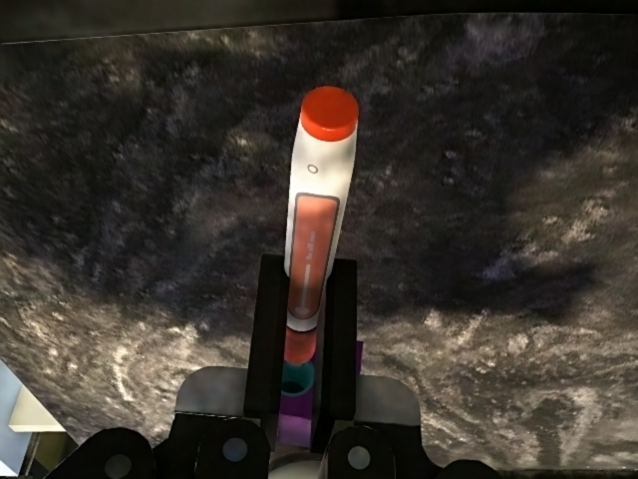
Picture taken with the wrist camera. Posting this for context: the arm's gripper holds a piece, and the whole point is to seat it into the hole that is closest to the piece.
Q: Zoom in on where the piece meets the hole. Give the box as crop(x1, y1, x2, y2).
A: crop(210, 260, 360, 410)
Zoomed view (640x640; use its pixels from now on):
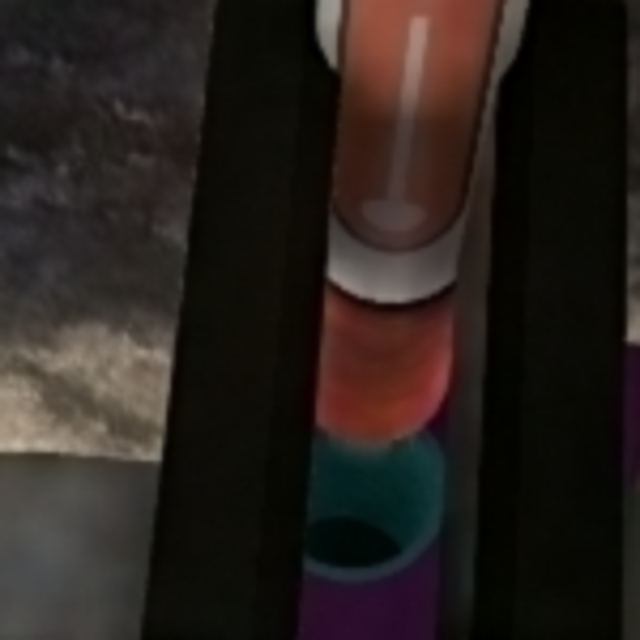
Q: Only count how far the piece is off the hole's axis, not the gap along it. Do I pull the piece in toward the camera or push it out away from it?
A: Pull it in toward the camera, 2 mm.
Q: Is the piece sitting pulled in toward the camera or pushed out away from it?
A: Pushed out away from the camera, 2 mm.
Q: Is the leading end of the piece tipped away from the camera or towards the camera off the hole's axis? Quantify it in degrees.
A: towards, 1 degree
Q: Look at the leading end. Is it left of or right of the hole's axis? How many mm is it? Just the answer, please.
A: 0 mm
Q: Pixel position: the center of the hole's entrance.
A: x=352, y=485
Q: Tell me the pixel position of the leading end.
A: x=370, y=368
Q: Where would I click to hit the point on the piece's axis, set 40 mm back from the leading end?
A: x=408, y=94
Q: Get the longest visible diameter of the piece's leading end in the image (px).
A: 159 px
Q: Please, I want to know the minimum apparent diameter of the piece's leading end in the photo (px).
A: 150 px
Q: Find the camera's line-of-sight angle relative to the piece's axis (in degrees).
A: 20 degrees
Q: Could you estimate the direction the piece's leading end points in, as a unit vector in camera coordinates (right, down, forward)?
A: [-0.08, 0.49, 0.87]
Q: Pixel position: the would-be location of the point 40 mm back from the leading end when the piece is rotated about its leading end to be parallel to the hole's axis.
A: x=403, y=102
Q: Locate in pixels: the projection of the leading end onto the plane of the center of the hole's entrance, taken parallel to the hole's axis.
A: x=359, y=458
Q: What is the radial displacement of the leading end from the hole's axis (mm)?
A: 2 mm
